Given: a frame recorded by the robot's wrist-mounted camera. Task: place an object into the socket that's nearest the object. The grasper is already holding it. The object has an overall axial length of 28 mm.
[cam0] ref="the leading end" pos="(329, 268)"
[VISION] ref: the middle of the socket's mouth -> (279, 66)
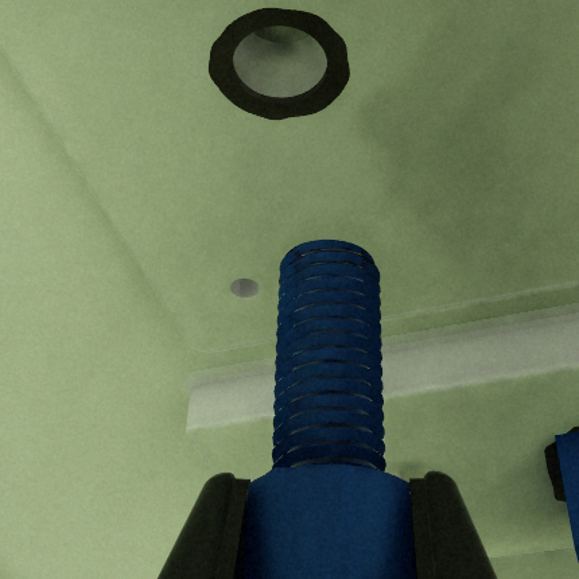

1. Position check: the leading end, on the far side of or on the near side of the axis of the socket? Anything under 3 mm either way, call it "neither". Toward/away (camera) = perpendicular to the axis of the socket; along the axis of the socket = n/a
Far side
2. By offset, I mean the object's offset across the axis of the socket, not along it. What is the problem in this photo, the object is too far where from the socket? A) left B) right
B
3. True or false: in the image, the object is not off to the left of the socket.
True
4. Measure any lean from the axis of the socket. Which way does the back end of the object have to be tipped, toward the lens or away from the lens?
Toward the lens
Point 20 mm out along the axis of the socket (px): (272, 218)
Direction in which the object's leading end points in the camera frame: [0.02, -0.80, 0.60]
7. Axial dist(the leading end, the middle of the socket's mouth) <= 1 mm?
No
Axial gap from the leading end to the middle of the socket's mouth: 20.2 mm
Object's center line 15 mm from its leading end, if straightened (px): (330, 421)
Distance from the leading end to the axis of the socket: 7.3 mm
